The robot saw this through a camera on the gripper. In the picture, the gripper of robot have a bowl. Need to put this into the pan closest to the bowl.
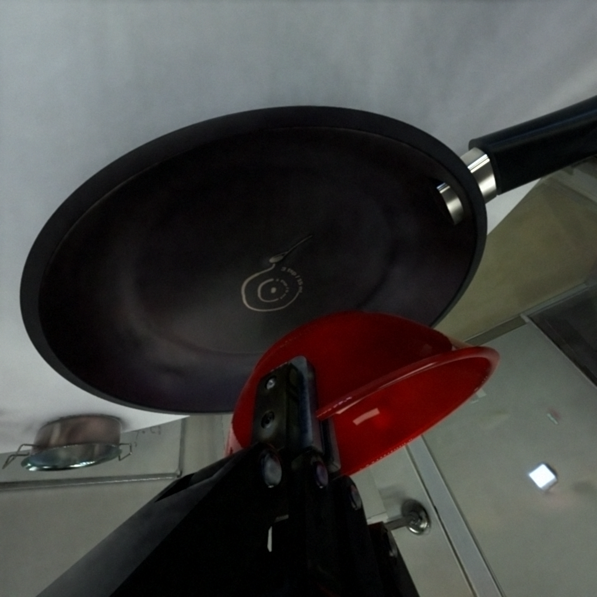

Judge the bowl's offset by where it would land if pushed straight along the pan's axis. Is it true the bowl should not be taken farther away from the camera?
No
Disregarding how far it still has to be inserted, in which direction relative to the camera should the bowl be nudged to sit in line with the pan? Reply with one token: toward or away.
away
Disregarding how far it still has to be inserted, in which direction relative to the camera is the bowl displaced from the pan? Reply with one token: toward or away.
toward
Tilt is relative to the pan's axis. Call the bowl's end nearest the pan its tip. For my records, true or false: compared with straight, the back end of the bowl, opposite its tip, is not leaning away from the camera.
True
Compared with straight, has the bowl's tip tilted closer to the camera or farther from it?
Farther from the camera.
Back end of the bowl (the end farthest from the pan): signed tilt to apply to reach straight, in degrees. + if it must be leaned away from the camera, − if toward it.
3°
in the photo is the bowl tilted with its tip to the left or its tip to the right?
left
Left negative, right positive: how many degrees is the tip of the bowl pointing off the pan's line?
-8°
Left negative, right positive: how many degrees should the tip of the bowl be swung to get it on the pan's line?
8°
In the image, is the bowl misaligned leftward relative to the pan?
No
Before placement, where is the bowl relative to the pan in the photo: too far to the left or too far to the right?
It's too far to the right.
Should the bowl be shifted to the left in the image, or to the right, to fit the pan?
It should be shifted to the left.
